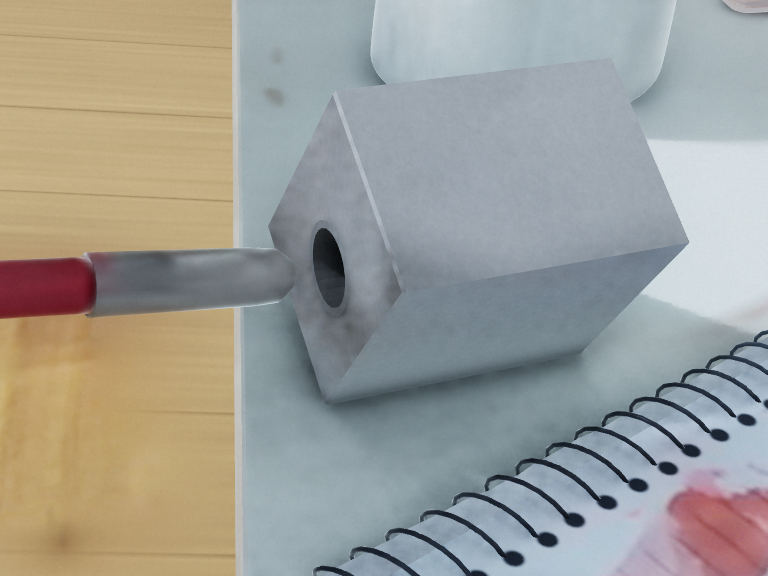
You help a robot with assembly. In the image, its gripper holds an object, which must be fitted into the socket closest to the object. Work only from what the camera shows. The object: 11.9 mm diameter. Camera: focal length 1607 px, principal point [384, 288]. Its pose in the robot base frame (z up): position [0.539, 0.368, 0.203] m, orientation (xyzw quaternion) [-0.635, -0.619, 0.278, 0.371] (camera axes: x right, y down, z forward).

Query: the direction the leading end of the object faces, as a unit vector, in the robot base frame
[-0.33, 0.93, -0.13]
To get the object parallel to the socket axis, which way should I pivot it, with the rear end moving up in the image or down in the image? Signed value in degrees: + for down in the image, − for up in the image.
6
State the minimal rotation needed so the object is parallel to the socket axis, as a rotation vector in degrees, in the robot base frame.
[7, 3, 0]
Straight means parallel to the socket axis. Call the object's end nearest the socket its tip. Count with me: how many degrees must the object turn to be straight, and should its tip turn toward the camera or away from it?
5 degrees, toward the camera.
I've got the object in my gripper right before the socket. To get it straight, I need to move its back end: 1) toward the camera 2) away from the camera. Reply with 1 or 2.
2
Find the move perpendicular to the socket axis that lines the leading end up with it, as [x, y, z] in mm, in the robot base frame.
[0.4, 0.1, 0.4]
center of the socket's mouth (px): [328, 268]
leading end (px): [292, 274]
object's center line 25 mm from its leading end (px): [169, 281]
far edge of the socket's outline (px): [314, 270]
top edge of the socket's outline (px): [321, 227]
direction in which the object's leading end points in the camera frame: [0.88, -0.05, 0.46]
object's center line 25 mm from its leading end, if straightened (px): [168, 295]
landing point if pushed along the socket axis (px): [327, 268]
